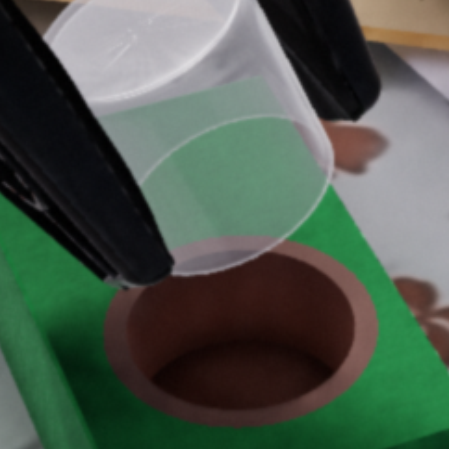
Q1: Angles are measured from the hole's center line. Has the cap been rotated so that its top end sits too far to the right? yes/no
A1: no

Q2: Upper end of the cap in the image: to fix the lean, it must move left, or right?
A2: right

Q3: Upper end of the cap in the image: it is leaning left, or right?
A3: left

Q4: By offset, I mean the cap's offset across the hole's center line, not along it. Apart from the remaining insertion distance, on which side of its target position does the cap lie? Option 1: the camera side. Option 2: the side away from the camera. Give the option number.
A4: 2

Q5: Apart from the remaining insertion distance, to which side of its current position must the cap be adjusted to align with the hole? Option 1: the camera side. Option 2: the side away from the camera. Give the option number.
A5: 1

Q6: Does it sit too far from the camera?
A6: Yes.

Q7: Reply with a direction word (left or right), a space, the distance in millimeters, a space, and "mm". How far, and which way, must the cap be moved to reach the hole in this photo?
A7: right 1.0 mm

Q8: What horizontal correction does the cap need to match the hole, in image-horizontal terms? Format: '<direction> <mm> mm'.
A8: right 1.0 mm
